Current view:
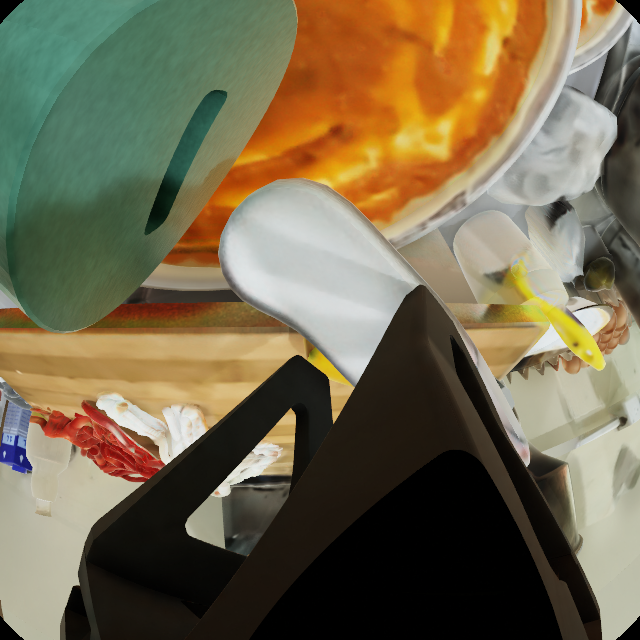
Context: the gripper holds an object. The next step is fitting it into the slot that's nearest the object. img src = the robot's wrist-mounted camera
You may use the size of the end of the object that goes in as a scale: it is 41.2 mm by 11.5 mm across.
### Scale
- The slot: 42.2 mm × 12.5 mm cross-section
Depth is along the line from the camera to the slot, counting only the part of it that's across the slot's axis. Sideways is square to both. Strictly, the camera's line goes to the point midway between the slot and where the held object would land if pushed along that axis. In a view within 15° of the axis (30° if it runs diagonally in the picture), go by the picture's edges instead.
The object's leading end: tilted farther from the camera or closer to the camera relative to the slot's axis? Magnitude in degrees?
1 degree closer

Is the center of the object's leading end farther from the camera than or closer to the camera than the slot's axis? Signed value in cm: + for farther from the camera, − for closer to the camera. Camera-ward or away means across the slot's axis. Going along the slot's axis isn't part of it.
0.0

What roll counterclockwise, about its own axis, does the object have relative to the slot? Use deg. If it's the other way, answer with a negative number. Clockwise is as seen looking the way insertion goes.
+10

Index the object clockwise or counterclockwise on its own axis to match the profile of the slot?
Clockwise

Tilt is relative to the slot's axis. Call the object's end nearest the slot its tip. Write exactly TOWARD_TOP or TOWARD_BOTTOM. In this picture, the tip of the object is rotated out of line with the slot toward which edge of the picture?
TOWARD_TOP

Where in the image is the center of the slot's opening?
(179, 166)

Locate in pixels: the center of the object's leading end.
(241, 203)

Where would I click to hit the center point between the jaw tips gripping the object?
(363, 340)

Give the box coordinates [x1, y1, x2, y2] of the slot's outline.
[144, 89, 226, 234]

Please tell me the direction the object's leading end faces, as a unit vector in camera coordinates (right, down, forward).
[-0.65, -0.68, -0.33]

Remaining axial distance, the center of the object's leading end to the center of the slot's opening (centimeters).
1.9 cm

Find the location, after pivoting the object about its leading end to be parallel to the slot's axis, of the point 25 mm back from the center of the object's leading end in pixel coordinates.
(325, 262)

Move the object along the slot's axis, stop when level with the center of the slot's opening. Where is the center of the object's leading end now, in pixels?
(180, 164)

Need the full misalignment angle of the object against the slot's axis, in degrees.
12
